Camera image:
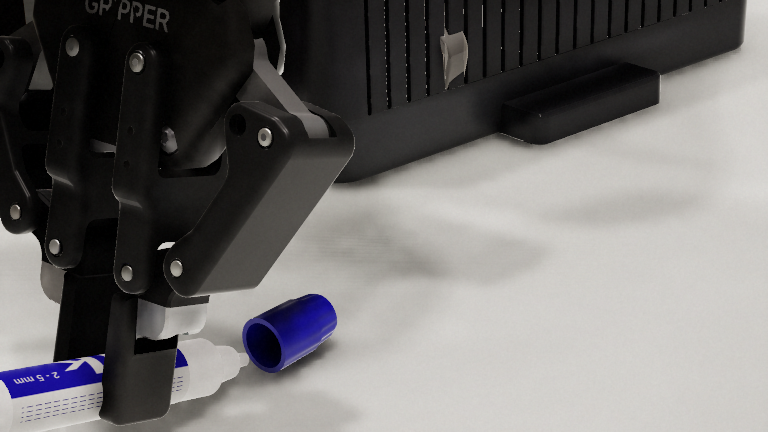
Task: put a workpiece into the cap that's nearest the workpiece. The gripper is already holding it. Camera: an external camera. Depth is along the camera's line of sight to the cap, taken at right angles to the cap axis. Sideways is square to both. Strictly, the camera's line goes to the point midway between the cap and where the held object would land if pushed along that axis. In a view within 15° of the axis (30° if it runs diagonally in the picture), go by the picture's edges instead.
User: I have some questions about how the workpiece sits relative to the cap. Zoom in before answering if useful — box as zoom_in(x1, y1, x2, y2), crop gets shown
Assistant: zoom_in(170, 282, 320, 432)
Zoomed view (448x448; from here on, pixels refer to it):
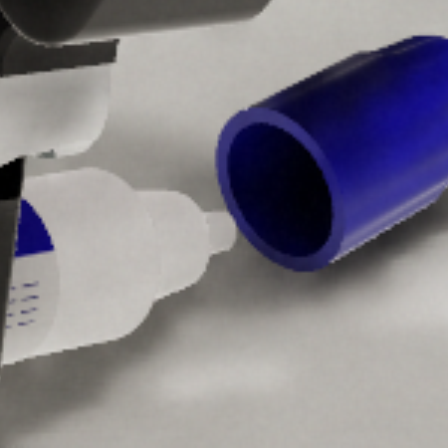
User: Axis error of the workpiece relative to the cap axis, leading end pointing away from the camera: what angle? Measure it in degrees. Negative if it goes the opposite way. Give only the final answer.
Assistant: 10
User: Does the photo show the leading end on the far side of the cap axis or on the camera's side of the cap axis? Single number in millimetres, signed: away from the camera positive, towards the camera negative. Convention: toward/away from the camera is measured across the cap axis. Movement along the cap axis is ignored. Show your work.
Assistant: Leading end at (222,230), cap at (280,189)
Gap along the axis ≈ 6.6 mm
Pushed straight in, it lands at (267,205)
Its miss has a component of 19.0 px away from the camera
Scale that way ≈ 6.02 px/mm
Offset = 19.0 / 6.02 = 3.2 mm
=> 3.2
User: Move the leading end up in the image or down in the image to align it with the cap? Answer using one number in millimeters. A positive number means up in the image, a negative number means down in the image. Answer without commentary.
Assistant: 0.8
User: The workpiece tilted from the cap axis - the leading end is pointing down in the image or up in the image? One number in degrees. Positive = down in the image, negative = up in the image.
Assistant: 13
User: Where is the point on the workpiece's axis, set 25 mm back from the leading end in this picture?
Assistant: (50,262)
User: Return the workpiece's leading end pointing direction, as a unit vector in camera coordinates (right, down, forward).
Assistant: [0.62, -0.07, 0.78]
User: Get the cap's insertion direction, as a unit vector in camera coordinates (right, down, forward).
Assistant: [0.64, -0.33, 0.70]
